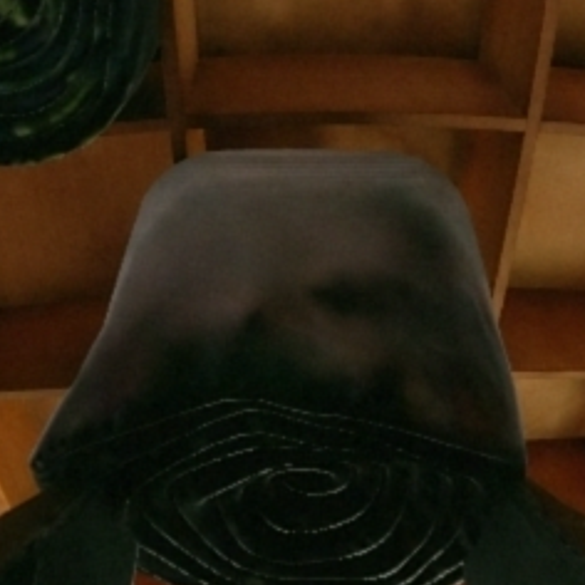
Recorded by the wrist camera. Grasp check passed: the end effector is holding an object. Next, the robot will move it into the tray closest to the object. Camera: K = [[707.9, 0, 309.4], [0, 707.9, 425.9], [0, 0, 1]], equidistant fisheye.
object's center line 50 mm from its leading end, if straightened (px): x=315, y=434

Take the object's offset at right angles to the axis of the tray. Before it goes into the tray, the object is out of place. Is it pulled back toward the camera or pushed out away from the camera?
Pulled back
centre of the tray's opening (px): x=353, y=265

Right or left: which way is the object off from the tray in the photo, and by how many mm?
Left, 14 mm
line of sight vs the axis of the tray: 35°

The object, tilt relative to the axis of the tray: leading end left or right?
right
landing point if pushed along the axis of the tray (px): x=299, y=263
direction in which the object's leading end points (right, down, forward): [0.01, -0.80, 0.59]

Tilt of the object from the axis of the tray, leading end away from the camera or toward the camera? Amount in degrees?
toward, 5°
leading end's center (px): x=301, y=285
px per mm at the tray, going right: 3.8
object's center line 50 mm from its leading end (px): x=298, y=451
